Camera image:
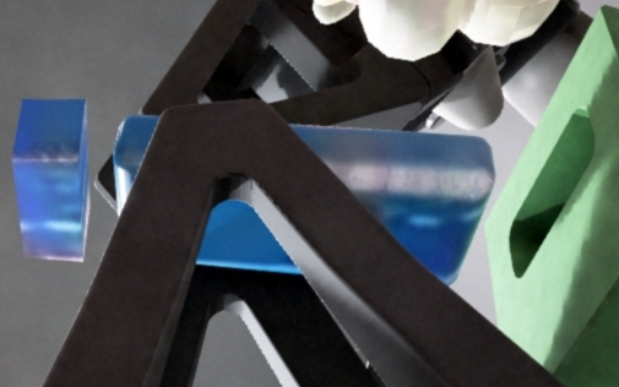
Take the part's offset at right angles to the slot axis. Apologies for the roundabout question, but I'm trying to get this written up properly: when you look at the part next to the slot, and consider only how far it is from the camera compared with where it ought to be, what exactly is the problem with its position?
It's too close to the camera

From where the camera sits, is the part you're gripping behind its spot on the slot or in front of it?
In front

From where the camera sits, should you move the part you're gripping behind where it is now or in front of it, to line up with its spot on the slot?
Behind

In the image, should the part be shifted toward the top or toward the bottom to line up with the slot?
Toward the top

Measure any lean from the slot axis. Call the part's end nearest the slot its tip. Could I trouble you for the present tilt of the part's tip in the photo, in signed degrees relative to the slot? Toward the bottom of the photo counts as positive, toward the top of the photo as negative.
-10°

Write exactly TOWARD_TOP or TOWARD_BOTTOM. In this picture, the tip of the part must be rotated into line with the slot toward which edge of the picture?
TOWARD_BOTTOM
